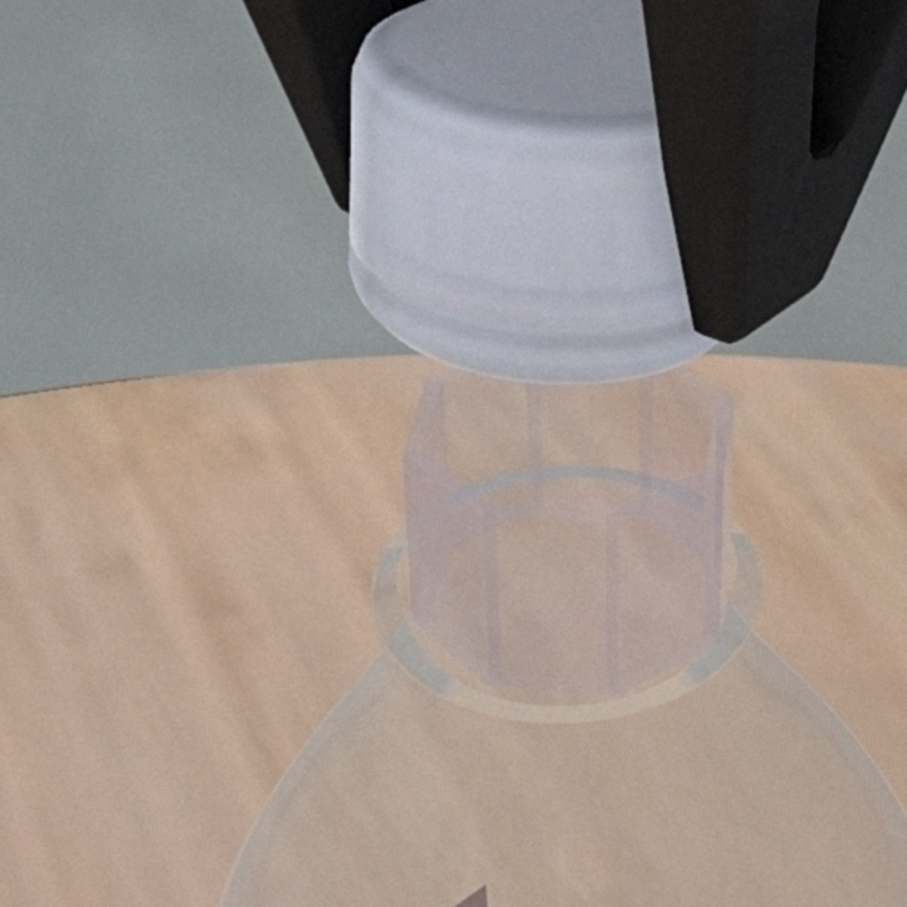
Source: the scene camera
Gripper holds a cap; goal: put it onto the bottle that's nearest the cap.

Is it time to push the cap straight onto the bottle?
Not yet. Swing the cap's upper end 4° left and 5° toward the camera, pivoting on its leading end. Shift the cap 1.4 mm right and 6.8 mm toward the camera. Then slide it straight on.
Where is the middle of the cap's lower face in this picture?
[550, 300]
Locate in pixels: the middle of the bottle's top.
[570, 425]
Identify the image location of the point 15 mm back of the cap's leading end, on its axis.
[561, 127]
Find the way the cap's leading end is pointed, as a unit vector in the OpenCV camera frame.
[-0.06, 0.89, 0.45]
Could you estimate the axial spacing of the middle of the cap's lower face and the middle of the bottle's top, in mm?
7.6
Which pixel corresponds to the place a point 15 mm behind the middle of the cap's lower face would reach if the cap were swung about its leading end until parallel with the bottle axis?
[547, 135]
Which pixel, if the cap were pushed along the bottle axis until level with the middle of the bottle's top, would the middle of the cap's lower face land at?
[552, 378]
